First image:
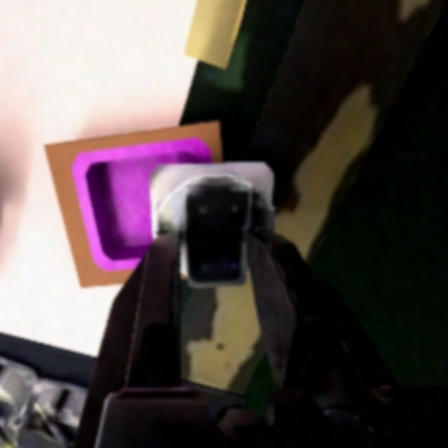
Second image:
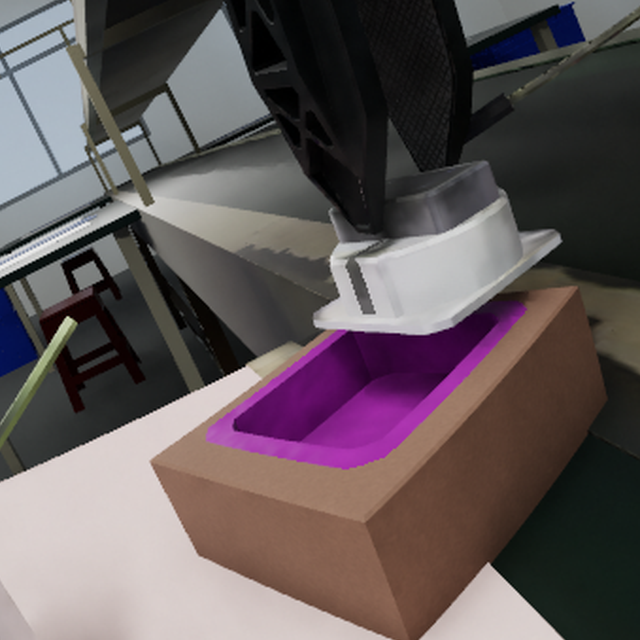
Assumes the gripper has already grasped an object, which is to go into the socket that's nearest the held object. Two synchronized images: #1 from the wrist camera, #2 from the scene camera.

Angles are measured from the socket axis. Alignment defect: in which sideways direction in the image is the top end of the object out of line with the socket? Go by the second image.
Right

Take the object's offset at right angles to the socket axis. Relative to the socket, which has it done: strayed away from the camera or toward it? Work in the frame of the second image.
away

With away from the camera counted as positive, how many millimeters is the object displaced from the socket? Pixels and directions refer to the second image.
16 mm

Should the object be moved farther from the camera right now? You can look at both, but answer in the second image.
No

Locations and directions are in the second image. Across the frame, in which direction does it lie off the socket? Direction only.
right
